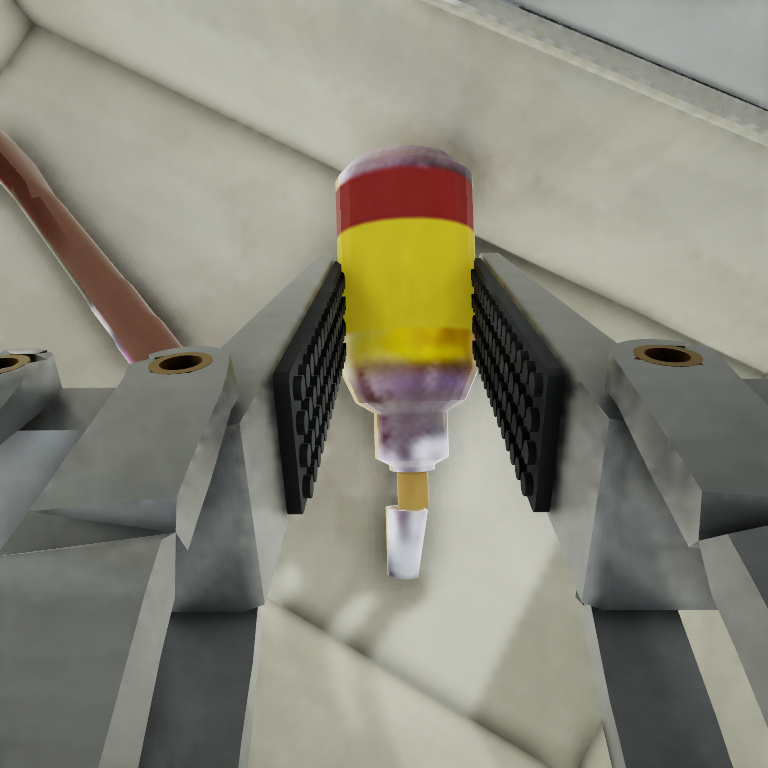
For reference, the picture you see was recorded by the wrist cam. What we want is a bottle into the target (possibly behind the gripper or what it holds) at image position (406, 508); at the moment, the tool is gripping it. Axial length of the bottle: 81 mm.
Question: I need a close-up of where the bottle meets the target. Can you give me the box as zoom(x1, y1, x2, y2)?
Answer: zoom(300, 370, 500, 570)
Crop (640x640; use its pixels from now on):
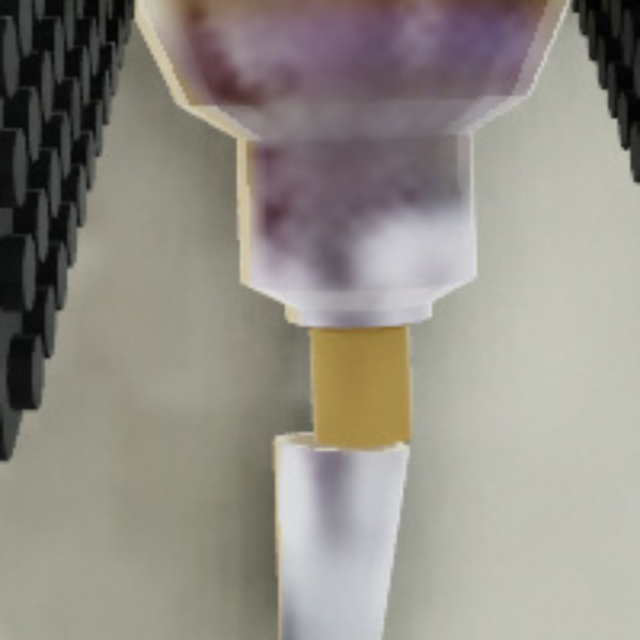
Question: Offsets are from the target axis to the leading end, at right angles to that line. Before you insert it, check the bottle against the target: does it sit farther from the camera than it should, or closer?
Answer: Closer
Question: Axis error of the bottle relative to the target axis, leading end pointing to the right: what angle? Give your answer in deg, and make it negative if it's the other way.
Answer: +5
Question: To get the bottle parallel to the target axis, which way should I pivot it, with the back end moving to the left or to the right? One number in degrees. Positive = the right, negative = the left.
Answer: +5
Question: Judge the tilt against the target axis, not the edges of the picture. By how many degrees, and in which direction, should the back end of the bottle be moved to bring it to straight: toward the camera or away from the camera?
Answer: 4°, away from the camera
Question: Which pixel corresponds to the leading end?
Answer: (363, 436)
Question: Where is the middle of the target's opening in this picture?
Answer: (341, 443)
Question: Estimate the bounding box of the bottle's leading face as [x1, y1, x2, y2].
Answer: [313, 426, 413, 447]
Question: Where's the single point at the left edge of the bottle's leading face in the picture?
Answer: (313, 437)
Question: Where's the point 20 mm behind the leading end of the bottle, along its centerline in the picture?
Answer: (355, 166)
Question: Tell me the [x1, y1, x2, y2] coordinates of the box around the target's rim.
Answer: [286, 435, 397, 451]
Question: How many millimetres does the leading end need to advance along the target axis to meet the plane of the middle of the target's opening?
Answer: 2 mm
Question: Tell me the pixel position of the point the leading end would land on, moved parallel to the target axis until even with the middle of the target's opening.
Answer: (362, 459)
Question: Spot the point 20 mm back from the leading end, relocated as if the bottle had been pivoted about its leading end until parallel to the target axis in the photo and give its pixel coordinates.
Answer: (378, 167)
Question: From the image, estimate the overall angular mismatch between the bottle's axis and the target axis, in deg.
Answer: 7°
